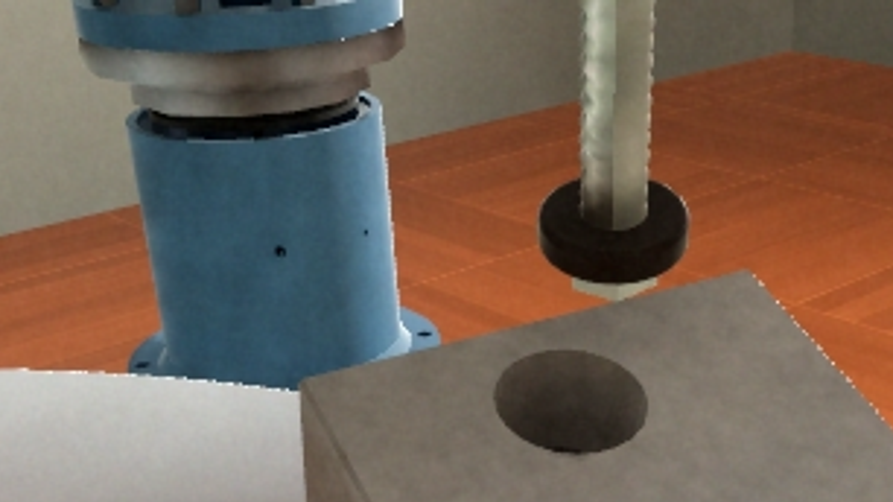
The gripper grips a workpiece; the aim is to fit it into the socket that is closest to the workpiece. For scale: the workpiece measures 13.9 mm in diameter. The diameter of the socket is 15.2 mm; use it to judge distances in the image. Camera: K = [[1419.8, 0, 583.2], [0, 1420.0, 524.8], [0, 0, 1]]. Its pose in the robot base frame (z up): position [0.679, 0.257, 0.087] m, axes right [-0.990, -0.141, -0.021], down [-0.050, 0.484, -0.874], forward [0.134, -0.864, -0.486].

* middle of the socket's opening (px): (571, 399)
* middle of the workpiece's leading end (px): (612, 274)
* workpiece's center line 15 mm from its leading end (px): (615, 133)
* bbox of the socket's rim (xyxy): [493, 349, 648, 454]
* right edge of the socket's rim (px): (648, 410)
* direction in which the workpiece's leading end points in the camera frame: [0.00, 0.70, 0.72]
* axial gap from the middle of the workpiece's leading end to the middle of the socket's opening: 11.5 mm
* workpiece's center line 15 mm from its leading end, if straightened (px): (631, 135)
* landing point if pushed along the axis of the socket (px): (599, 365)

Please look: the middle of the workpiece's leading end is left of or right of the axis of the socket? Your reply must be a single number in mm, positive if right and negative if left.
2.4

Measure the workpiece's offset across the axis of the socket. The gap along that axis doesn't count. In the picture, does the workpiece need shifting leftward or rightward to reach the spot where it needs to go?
It needs shifting leftward.

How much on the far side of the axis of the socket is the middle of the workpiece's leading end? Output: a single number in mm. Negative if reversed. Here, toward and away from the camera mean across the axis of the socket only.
5.7

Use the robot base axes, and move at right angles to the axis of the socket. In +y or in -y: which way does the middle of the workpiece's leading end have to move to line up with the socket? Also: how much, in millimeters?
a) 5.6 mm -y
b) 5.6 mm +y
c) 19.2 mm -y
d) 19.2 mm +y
b

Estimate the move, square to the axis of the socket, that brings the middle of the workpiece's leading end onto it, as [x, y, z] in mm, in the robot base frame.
[2.1, 5.6, -1.3]

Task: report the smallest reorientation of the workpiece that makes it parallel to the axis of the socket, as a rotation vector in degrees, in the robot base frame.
[0, -5, 2]
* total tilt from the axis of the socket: 6 degrees
